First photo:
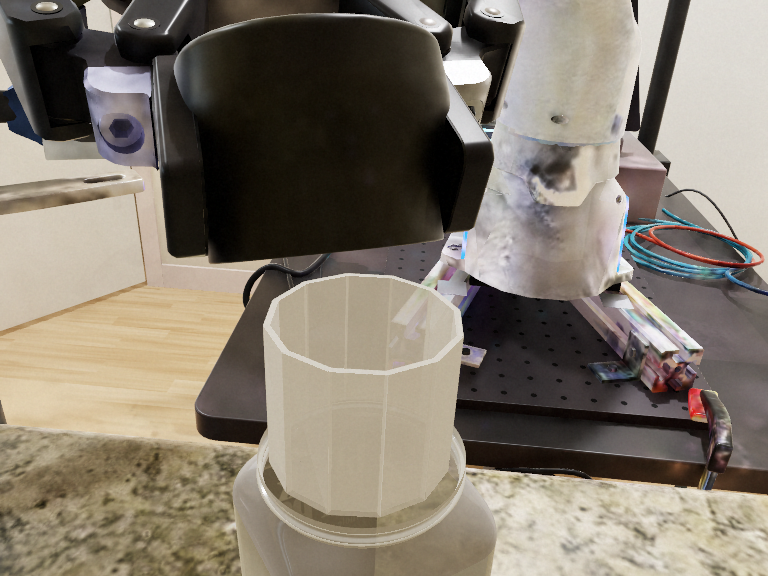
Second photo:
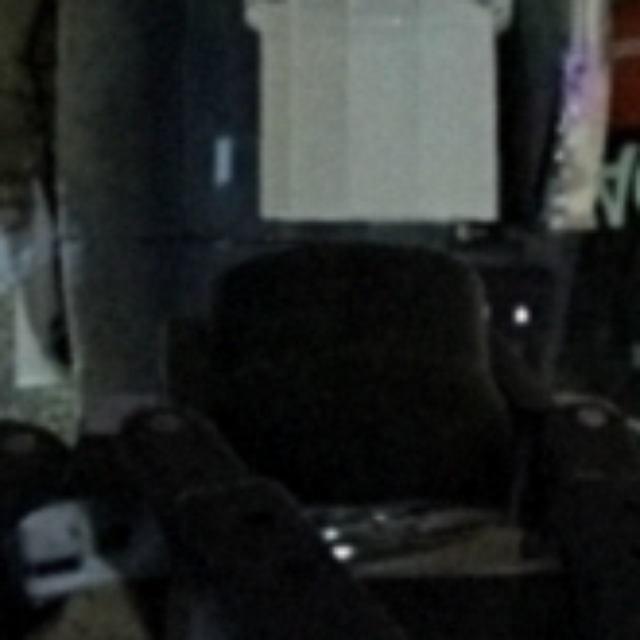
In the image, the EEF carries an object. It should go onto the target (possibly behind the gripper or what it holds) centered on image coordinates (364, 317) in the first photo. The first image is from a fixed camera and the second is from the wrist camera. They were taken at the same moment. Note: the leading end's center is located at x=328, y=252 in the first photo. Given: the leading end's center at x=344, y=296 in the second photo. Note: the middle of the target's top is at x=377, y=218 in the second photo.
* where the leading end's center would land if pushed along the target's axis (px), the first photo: x=327, y=310
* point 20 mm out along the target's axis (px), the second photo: x=375, y=333

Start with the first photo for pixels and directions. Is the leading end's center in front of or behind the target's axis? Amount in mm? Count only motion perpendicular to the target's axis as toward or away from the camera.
3 mm behind

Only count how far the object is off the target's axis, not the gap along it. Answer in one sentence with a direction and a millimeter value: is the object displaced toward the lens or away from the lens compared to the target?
It is displaced 3 mm away from the lens.

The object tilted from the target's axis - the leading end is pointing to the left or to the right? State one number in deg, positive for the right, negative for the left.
+6.9

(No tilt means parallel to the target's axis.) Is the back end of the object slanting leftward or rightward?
It slants leftward.

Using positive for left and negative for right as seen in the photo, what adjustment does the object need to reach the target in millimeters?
-8 mm

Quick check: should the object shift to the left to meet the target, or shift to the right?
It should shift to the right.

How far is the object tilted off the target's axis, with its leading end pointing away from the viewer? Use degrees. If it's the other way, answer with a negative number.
-23.7
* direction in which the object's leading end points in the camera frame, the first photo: [0.10, 0.99, 0.08]
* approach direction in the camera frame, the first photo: [-0.04, 0.88, 0.46]
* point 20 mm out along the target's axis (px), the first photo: x=367, y=228
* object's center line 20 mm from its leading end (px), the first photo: x=317, y=152
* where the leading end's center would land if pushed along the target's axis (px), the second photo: x=345, y=216
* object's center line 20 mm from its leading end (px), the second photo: x=350, y=412

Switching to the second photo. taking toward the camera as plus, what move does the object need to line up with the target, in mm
-6 mm

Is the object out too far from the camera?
No

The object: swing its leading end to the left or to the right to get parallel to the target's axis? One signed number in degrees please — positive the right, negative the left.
+4.5

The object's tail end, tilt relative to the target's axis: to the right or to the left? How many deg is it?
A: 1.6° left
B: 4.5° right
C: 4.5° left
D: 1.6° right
B
